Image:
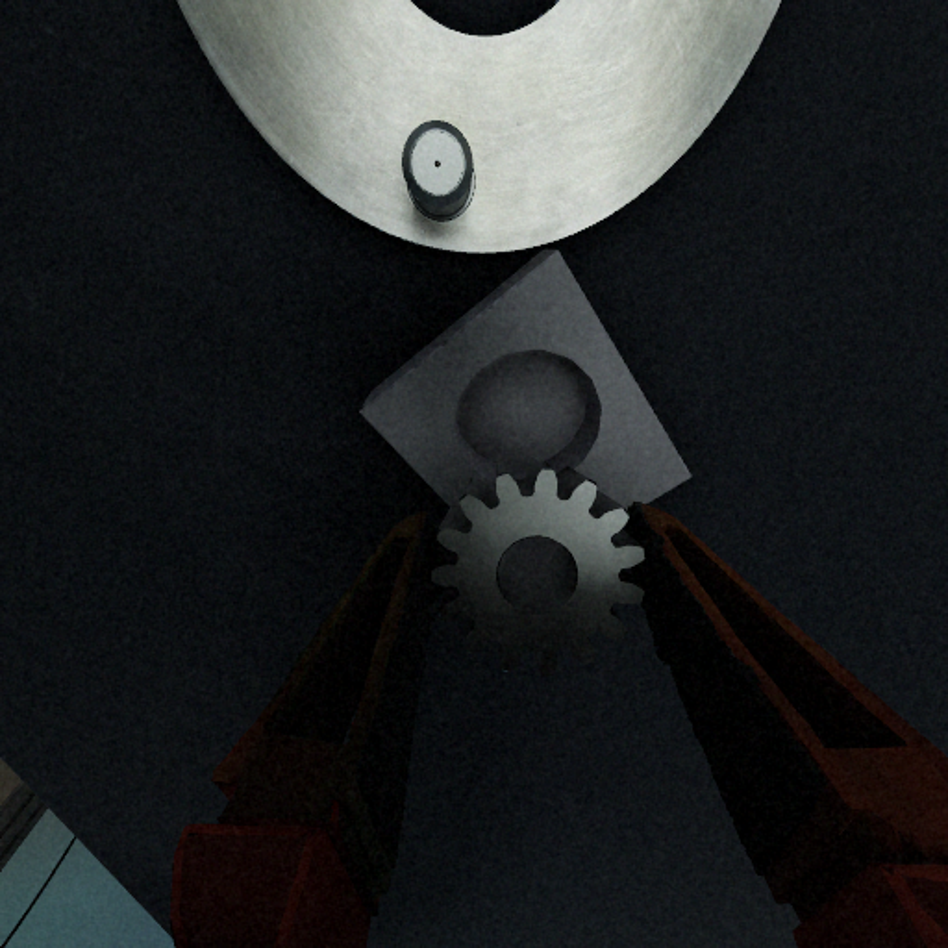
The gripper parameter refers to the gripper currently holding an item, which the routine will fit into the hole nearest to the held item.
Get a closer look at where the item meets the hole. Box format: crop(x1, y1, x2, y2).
crop(350, 250, 870, 770)
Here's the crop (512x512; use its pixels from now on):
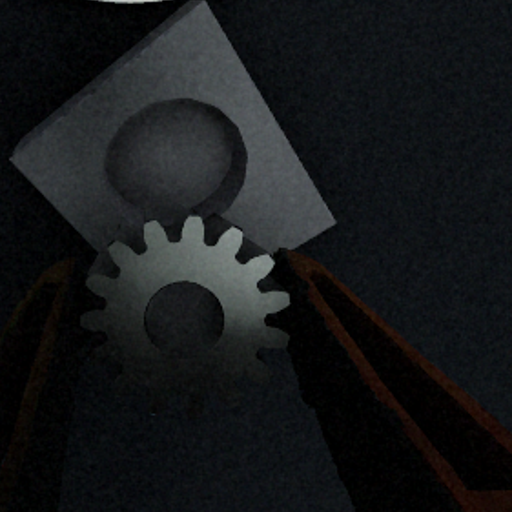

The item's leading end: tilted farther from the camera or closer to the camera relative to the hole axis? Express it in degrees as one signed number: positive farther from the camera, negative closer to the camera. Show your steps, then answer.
If it were straight, the item would be seen about 38° from end-on
It's seen about 16° from end-on
Its back end leans 38 - 16 = 22° closer to the camera, so its leading end points farther from the camera
Answer: 22

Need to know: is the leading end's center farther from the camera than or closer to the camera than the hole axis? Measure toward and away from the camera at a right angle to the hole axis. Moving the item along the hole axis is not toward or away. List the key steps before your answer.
Leading end at [174, 285], hole at [175, 171]
Gap along the axis ≈ 30.1 mm
Pushed straight in, it lands at [160, 229]
Its miss has a component of 50.1 px farther from the camera
Scale that way ≈ 2.88 px/mm
Offset = 50.1 / 2.88 = 17.4 mm
Answer: Farther

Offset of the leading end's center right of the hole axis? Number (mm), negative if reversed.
-9.7

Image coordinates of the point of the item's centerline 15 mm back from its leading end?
[179, 303]

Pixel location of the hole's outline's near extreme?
[154, 102]

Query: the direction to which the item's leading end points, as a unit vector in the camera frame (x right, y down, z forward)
[0.05, -0.11, 0.99]

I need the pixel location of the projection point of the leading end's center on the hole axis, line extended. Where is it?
[194, 218]
